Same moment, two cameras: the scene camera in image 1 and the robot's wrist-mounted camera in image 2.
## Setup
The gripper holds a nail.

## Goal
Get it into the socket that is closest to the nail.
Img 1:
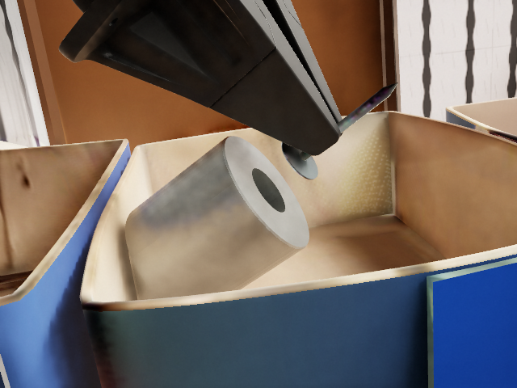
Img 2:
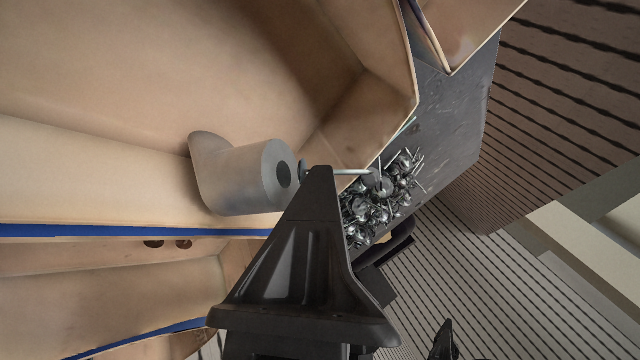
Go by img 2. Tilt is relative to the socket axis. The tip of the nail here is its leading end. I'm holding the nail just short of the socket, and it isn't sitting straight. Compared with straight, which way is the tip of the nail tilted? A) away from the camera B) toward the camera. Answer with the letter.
B
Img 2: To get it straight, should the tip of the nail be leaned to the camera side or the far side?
Lean it 8° to the far side.
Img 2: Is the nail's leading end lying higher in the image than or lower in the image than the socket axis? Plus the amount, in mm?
Lower, 0.1 mm
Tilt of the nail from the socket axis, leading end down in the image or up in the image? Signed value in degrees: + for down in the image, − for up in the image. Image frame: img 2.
-9
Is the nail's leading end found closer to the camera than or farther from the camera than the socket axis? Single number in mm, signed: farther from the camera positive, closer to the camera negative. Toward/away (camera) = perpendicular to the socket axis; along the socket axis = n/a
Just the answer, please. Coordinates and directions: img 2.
-3.6
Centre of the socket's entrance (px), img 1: [268, 190]
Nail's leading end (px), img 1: [296, 161]
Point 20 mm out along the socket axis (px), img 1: [318, 154]
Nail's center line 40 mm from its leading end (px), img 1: [396, 82]
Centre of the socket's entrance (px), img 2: [284, 174]
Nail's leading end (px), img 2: [300, 172]
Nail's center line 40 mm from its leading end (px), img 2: [373, 172]
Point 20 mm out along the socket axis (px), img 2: [314, 169]
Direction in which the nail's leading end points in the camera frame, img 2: [-0.98, -0.01, 0.20]
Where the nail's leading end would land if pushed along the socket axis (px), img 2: [281, 175]
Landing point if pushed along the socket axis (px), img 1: [266, 182]
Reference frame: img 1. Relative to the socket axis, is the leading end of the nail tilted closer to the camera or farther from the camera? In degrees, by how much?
Farther, 12 deg
